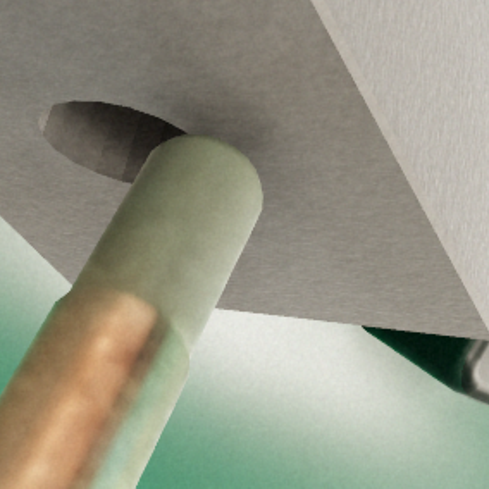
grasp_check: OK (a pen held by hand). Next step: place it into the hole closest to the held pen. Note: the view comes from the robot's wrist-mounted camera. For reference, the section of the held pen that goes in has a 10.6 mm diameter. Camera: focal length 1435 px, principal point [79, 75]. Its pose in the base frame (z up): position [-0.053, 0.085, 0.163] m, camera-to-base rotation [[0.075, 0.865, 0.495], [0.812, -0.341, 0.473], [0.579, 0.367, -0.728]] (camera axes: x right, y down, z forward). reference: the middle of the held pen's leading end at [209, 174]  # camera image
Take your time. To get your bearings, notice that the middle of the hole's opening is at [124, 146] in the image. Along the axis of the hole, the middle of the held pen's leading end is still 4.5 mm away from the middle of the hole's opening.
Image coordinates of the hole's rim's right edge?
[212, 171]
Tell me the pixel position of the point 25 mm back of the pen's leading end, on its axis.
[79, 418]
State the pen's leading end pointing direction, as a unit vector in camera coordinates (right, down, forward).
[0.41, -0.60, 0.68]
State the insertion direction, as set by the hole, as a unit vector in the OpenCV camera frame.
[0.28, -0.85, 0.44]
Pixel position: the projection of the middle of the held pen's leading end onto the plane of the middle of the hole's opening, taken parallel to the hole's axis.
[223, 125]
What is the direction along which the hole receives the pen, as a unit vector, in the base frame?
[-0.50, 0.73, -0.47]
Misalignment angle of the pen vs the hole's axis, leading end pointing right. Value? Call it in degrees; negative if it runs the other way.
+10
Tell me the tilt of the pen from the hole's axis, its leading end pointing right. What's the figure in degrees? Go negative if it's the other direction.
+10
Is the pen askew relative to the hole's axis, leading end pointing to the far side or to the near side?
far side
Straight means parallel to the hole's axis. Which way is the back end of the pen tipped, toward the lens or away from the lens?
Toward the lens
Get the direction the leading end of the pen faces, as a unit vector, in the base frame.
[-0.15, 0.86, -0.48]
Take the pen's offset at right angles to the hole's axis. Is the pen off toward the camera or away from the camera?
toward the camera
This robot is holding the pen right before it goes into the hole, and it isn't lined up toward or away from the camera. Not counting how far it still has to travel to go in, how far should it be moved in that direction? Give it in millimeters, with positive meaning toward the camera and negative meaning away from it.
-9.5 mm
